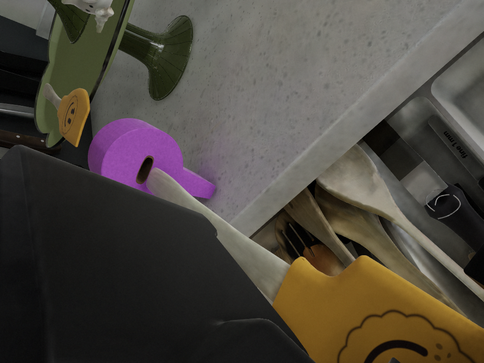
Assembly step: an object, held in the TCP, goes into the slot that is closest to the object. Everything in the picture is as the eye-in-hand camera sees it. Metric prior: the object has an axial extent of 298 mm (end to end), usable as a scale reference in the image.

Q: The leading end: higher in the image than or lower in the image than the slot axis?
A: Lower

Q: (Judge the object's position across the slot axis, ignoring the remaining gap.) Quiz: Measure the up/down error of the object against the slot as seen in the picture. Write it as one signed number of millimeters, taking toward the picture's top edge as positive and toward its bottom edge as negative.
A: -3.1 mm

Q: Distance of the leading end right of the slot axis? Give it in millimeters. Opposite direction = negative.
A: 1.2

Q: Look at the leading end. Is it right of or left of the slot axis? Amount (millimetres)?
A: Right, 1.2 mm

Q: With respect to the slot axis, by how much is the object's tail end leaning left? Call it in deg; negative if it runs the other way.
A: 3

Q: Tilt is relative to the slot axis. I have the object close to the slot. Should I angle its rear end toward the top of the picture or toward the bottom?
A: Bottom

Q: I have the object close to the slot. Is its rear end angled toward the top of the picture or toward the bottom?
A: Top
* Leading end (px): (150,176)
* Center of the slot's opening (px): (144,169)
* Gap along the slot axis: 9.1 mm
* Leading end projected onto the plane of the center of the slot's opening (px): (146,172)
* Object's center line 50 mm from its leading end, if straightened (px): (176,197)
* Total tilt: 3°
